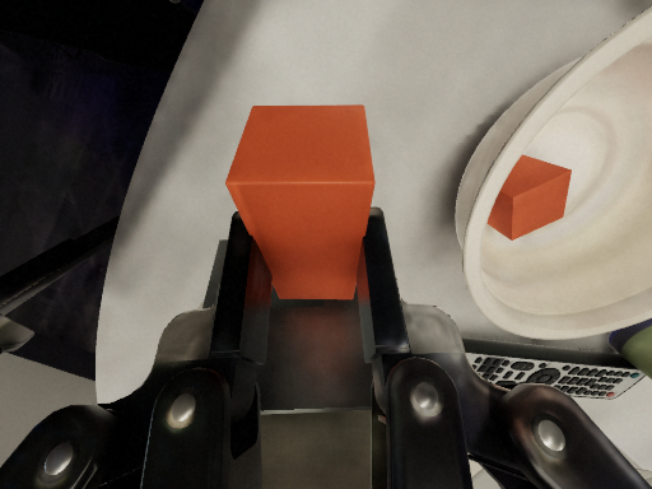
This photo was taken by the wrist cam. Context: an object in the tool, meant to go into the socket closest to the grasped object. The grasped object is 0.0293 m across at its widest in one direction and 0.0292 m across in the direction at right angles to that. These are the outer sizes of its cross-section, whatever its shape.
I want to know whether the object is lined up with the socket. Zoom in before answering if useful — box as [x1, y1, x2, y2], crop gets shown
[160, 60, 440, 340]
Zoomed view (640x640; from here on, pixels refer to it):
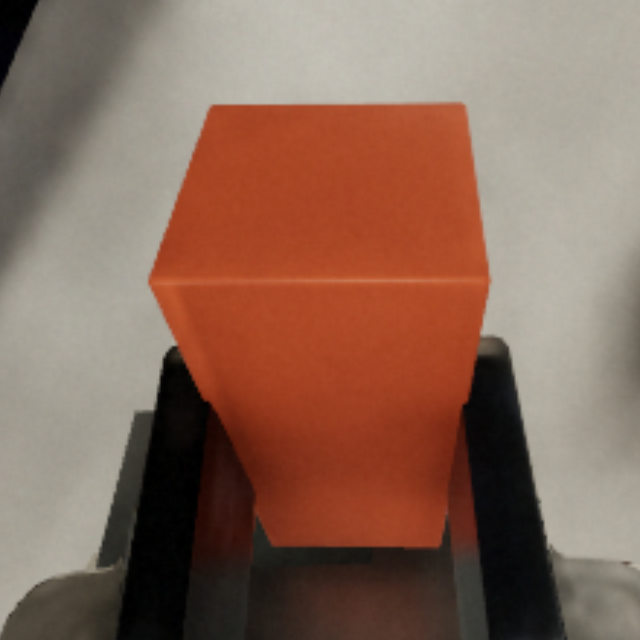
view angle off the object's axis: 29°
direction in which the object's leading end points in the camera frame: [0.02, 0.56, 0.83]
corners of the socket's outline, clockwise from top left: [228, 431], [369, 426], [373, 563], [209, 569]
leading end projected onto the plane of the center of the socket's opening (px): [360, 492]
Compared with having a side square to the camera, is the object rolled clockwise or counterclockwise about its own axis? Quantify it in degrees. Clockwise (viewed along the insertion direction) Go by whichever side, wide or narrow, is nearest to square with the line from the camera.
7° clockwise
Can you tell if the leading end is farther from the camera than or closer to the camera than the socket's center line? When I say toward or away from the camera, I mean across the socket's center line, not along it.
closer
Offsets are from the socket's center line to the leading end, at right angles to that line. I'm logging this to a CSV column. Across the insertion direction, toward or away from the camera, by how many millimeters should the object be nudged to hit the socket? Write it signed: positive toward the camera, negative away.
-3
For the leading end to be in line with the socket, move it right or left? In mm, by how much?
12 mm left
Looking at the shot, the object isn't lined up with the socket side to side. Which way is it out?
Right
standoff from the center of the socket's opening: 8 mm
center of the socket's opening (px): [295, 492]
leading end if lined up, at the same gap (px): [289, 472]
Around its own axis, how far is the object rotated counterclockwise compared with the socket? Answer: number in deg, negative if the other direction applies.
-3
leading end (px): [358, 472]
